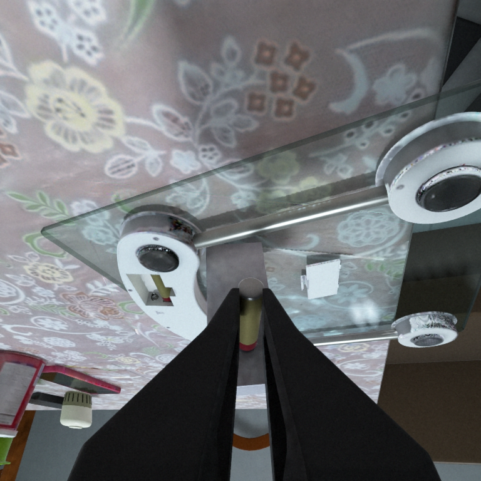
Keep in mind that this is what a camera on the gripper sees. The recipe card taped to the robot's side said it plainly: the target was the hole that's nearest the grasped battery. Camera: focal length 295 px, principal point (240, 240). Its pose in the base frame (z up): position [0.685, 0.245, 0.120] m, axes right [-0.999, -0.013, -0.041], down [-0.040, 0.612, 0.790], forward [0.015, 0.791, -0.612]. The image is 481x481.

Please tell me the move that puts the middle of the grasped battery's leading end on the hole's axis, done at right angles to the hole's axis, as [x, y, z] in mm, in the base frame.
[0.2, 0.0, -2.3]

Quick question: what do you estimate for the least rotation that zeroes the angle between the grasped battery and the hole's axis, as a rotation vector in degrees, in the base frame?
[-9, 0, 0]

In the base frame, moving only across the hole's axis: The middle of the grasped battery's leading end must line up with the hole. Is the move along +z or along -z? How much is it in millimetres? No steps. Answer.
-z, 2 mm

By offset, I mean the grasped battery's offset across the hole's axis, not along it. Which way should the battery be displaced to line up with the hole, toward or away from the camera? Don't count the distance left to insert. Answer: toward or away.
away

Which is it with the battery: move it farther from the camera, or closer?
Move it farther from the camera, 2 mm.

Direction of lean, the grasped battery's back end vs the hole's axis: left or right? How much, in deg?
0 degrees

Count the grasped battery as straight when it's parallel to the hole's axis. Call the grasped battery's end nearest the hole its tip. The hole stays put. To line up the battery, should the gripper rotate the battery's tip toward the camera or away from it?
Rotate the tip 9° away from the camera.

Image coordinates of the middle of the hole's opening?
(245, 341)

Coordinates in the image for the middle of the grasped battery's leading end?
(246, 342)

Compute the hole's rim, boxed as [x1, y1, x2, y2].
[234, 330, 257, 352]

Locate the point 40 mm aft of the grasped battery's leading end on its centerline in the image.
(250, 293)

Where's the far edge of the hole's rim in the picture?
(246, 330)

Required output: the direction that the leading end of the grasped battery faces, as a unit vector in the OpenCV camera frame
[-0.03, 0.72, 0.69]

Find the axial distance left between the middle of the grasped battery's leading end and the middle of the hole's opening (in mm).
4 mm

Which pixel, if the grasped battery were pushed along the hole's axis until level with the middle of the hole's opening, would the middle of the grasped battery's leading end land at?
(246, 345)
